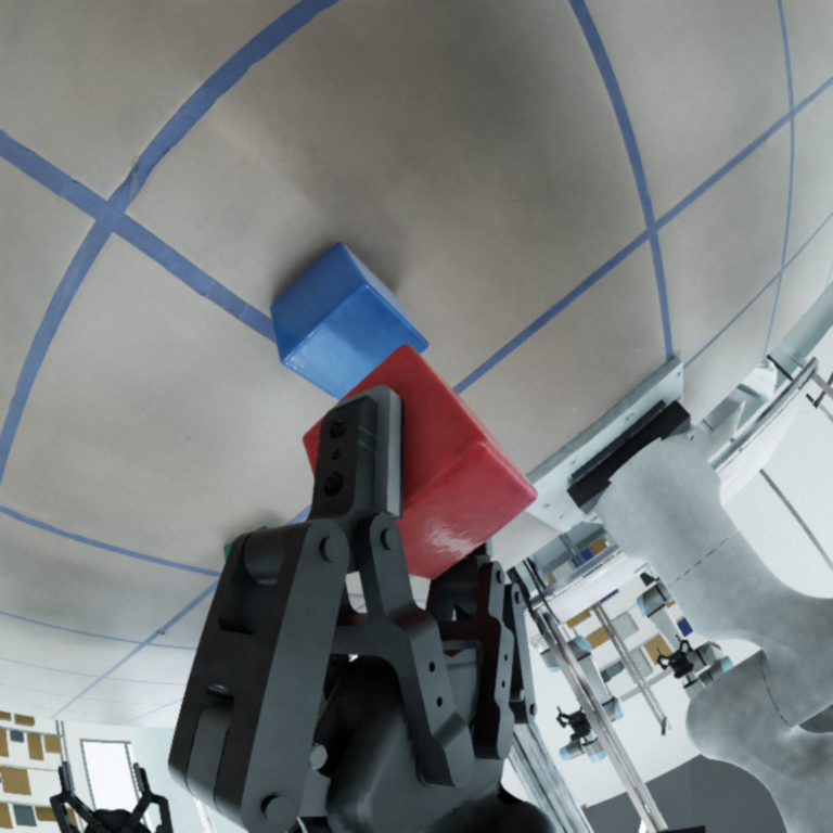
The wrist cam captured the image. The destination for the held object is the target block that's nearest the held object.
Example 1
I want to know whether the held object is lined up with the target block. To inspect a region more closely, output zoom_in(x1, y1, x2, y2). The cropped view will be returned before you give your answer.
zoom_in(200, 250, 560, 610)
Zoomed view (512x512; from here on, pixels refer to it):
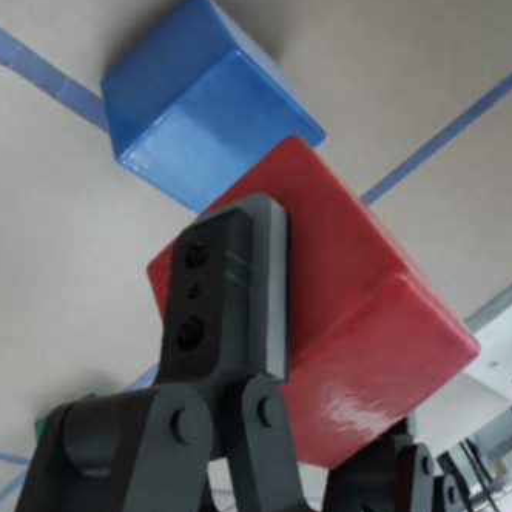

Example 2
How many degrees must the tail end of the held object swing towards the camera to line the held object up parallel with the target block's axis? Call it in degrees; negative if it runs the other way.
-4

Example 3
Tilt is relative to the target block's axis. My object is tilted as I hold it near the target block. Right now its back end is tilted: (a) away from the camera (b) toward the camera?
b

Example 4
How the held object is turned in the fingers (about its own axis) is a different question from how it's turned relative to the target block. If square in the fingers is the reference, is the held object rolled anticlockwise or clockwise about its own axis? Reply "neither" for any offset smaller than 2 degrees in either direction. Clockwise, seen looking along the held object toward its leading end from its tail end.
neither

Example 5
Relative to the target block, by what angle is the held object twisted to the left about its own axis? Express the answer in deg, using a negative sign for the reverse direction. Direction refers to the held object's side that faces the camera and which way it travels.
-2

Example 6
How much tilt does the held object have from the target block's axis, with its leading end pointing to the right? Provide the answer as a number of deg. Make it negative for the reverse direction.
-4

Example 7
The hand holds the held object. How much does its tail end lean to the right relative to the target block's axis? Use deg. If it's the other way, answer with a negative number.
4

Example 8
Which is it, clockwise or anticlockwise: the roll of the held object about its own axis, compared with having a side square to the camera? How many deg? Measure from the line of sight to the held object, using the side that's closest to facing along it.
anticlockwise, 15 degrees
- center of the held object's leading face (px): [272, 244]
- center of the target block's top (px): [227, 149]
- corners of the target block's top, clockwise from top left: [114, 164], [237, 47], [330, 138], [220, 231]
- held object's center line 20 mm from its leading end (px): [303, 297]
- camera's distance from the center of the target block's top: 18.1 cm
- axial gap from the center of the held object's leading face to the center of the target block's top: 4.14 cm
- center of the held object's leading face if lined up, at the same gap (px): [272, 243]
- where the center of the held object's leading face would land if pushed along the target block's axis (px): [227, 150]
